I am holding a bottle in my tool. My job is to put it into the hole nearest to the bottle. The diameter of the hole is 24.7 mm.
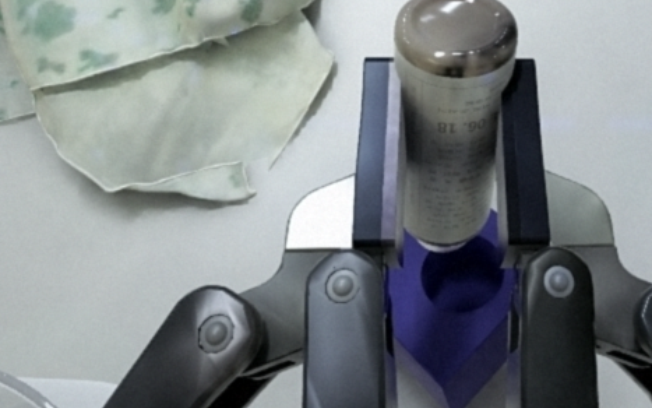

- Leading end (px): (442, 225)
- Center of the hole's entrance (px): (462, 271)
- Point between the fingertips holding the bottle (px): (450, 78)
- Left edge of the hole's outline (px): (421, 282)
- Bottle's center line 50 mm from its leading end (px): (452, 94)
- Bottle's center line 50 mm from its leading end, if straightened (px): (410, 95)
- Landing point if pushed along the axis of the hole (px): (453, 268)
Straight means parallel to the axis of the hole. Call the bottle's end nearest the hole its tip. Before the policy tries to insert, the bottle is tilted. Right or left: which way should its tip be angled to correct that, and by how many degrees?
Right, 9.9 degrees
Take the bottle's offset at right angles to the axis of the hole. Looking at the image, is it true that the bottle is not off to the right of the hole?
Yes
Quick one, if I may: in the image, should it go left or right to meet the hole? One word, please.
right
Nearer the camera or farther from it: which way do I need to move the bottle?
Nearer the camera.
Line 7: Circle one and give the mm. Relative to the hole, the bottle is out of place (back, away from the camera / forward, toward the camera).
Back, away from the camera, 1.7 mm
